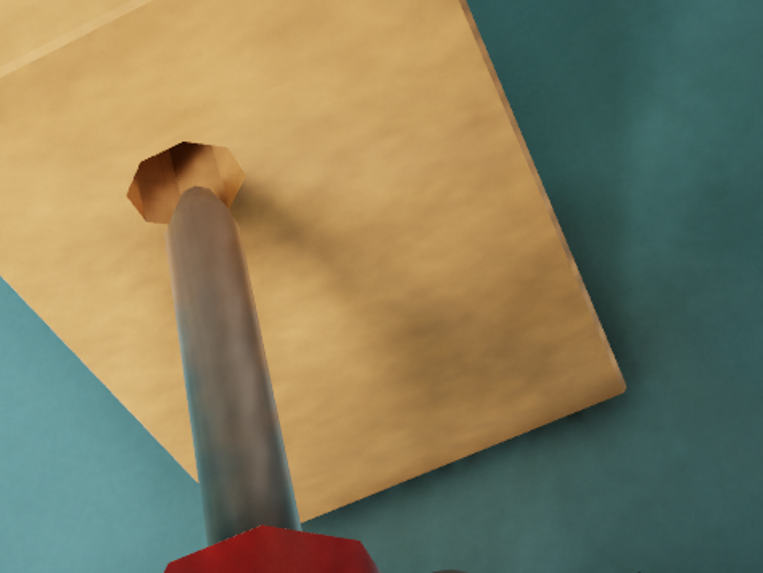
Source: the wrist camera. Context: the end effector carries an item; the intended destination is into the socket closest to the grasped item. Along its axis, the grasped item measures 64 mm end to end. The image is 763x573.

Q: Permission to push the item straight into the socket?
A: Not yet. Tilt the item's back end 3.1° right and 11.0° away from the camera, pivoting on its leading end. Then push it straight in.
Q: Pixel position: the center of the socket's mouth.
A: (186, 185)
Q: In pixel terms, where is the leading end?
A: (196, 198)
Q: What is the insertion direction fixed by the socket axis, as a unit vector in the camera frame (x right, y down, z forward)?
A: [-0.17, -0.75, 0.64]
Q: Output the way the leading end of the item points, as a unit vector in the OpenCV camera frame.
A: [-0.08, -0.63, 0.77]
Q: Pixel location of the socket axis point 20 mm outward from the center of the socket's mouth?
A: (242, 399)
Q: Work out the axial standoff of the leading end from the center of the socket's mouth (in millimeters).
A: 1.5
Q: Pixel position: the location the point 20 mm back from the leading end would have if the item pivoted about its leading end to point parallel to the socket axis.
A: (254, 416)
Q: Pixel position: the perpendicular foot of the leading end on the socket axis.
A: (189, 199)
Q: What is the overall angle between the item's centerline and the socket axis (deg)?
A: 11.5
